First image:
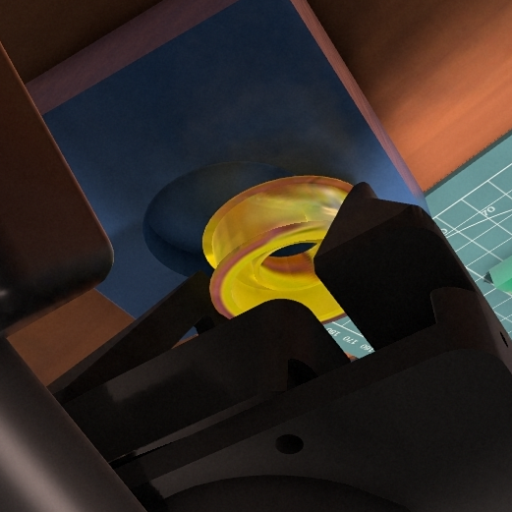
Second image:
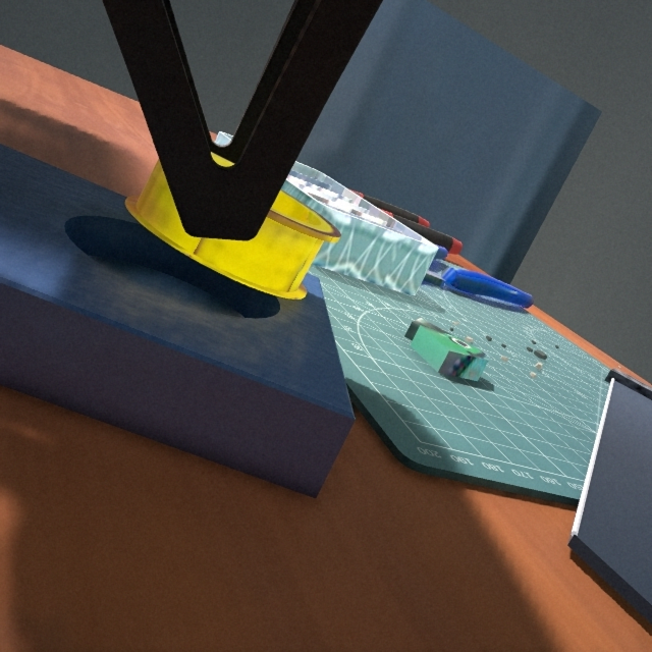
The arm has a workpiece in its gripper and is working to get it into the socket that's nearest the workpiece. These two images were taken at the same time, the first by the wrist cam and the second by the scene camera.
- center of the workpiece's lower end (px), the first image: [288, 234]
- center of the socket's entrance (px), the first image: [233, 227]
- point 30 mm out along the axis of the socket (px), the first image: [242, 313]
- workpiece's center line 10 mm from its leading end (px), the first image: [295, 263]
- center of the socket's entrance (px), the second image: [177, 264]
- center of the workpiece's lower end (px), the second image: [218, 247]
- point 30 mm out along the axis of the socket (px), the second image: [227, 140]
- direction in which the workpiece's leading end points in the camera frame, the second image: [-0.49, 0.84, 0.22]
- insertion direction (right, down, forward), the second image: [-0.41, 0.87, 0.26]
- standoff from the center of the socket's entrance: 4.4 mm
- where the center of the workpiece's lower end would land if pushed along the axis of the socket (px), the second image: [211, 263]
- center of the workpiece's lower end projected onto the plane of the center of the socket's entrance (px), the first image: [286, 222]
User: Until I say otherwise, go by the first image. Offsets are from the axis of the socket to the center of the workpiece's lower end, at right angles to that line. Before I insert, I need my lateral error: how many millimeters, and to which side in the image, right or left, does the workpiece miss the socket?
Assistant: 15.2 mm, right
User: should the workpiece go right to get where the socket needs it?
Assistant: no
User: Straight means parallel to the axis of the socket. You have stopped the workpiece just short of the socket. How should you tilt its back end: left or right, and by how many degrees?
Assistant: Left, 3°
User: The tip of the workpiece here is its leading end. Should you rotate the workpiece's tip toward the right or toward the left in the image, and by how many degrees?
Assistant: Toward the right, 3°
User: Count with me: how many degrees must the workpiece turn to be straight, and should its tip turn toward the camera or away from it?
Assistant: 4 degrees, away from the camera.
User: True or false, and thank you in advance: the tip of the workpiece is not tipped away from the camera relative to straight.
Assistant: True
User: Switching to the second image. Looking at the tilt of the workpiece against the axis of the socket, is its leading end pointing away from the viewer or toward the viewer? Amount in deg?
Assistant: toward, 1 degree
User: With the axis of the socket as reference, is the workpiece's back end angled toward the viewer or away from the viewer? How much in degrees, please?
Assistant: away, 1 degree
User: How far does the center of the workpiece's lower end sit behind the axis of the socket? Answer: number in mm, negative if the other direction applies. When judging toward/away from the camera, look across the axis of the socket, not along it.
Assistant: 13.3
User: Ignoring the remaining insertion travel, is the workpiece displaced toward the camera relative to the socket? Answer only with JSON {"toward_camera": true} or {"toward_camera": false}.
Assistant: {"toward_camera": false}
